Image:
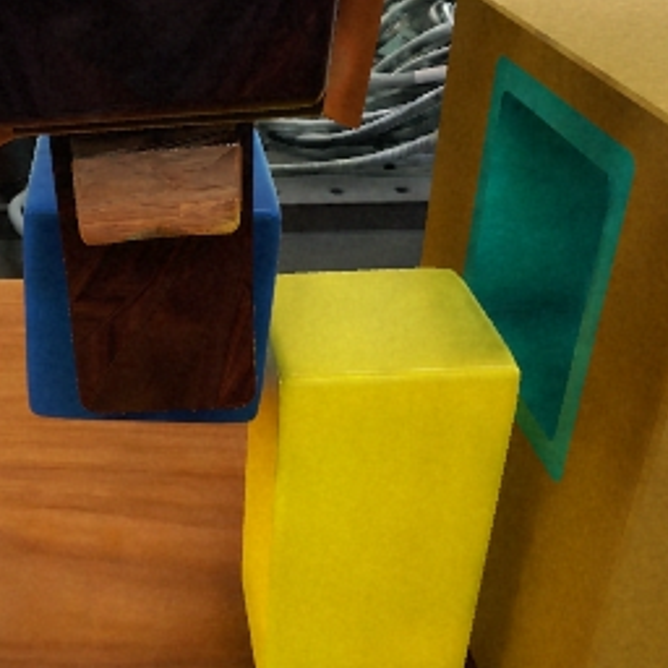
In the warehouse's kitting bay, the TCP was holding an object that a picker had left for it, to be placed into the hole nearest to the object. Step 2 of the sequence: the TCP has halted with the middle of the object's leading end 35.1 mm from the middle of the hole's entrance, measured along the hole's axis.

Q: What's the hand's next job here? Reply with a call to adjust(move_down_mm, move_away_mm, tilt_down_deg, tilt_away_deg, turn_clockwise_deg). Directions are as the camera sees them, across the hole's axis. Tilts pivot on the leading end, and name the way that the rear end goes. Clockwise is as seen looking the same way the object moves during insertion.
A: adjust(-0.2, 0.4, 4, 0, -2)
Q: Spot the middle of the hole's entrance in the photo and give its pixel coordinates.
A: [527, 258]
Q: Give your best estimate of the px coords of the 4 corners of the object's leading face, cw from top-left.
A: [259, 118], [286, 212], [259, 429], [239, 311]
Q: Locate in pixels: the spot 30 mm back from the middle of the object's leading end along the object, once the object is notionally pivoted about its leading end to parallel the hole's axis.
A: [35, 278]
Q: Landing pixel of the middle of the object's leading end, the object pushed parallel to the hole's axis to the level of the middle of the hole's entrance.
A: [528, 259]
